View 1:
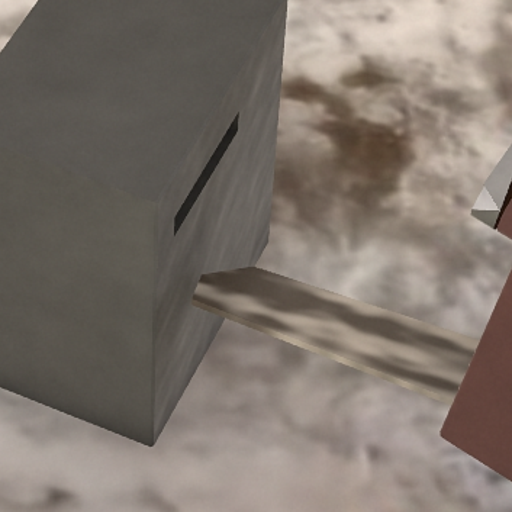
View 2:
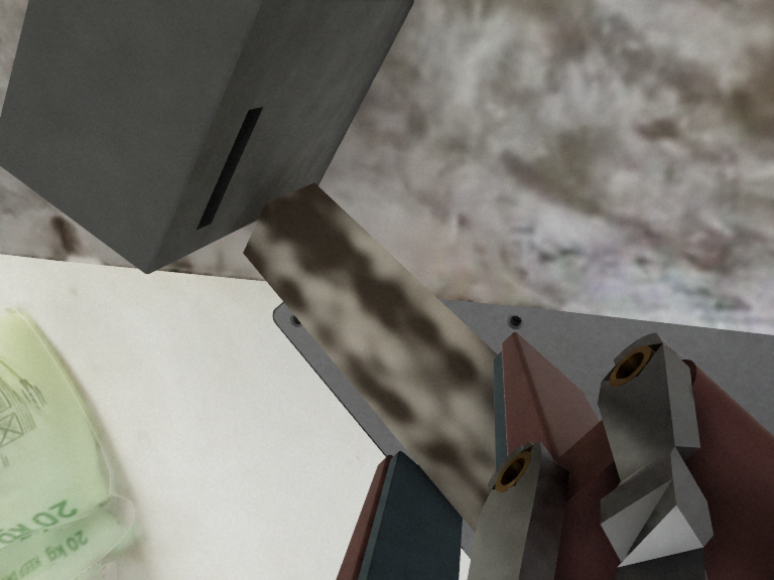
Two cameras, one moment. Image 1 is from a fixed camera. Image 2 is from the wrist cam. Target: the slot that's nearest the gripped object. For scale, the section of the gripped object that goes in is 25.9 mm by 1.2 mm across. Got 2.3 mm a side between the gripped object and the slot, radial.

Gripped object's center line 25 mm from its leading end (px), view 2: [334, 277]
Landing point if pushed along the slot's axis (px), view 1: [181, 270]
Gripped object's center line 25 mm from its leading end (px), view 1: [312, 316]
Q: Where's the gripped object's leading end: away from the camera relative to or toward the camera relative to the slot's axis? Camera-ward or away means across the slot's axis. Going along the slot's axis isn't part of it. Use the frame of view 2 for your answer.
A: Away
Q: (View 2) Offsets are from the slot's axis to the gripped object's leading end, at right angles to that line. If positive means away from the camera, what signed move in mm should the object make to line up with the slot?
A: -20.8 mm
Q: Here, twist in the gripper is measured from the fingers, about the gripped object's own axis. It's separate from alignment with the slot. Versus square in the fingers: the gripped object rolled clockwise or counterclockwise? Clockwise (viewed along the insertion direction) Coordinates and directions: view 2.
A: Clockwise
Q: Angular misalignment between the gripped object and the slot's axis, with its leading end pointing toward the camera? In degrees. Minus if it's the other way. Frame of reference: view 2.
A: -6
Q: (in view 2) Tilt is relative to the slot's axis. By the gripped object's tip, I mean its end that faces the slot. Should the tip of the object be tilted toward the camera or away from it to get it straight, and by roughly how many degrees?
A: Toward the camera, 6°
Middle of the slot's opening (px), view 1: [207, 172]
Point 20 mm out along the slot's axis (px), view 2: [303, 224]
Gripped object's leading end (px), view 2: [266, 204]
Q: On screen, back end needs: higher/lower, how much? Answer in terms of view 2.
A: Higher, 11°
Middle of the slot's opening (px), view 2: [228, 170]
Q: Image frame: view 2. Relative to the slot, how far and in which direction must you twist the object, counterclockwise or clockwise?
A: Twist it 28° counterclockwise.
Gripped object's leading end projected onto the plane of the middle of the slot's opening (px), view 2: [252, 194]
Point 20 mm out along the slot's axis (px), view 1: [302, 206]
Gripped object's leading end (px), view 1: [201, 277]
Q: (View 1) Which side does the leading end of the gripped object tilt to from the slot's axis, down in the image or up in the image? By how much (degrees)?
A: 1 deg down
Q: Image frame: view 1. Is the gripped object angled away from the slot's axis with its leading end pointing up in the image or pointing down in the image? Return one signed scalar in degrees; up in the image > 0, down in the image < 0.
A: -1
